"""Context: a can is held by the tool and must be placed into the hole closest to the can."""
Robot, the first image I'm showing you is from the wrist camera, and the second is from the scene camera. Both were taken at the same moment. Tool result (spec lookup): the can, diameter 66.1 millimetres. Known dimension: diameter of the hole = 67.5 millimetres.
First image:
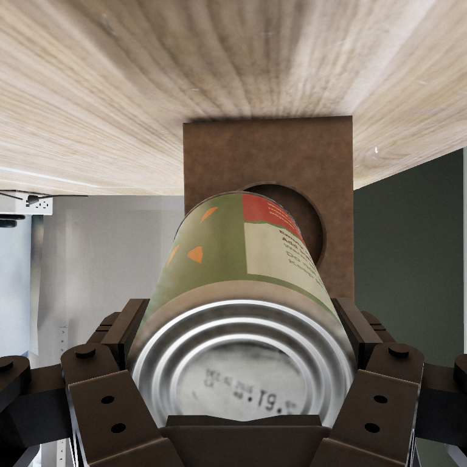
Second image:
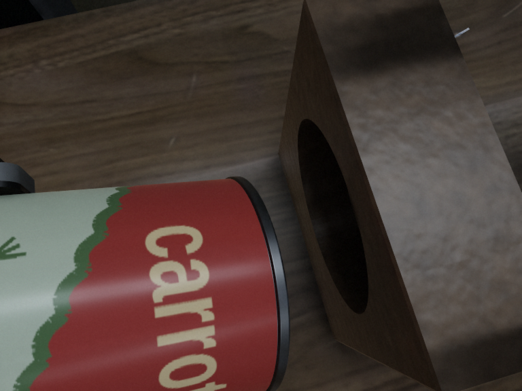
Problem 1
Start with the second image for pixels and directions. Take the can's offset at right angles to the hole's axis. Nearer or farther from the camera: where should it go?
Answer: farther
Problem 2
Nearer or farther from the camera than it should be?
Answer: nearer
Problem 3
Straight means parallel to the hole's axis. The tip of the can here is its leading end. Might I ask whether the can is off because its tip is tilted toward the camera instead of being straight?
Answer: No
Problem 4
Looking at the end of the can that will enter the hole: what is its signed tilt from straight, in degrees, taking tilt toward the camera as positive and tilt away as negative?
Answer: -17.4°
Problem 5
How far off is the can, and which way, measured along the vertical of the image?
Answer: 13.4 mm toward the bottom
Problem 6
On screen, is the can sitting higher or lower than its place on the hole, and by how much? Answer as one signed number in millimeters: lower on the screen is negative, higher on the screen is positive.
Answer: -13.4 mm
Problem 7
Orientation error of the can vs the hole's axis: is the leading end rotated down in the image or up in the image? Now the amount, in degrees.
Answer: 6.9 deg down
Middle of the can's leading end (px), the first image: [238, 254]
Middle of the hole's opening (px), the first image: [267, 239]
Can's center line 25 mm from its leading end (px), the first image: [238, 276]
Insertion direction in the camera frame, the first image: [0.11, -0.03, 0.99]
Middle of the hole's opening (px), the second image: [327, 215]
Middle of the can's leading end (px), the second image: [246, 280]
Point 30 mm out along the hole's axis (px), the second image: [242, 238]
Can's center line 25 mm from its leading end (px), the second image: [166, 293]
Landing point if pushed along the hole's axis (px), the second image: [344, 253]
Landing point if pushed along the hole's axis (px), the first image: [243, 250]
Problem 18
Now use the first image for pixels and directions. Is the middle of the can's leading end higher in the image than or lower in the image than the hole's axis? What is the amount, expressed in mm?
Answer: 6.6 mm lower
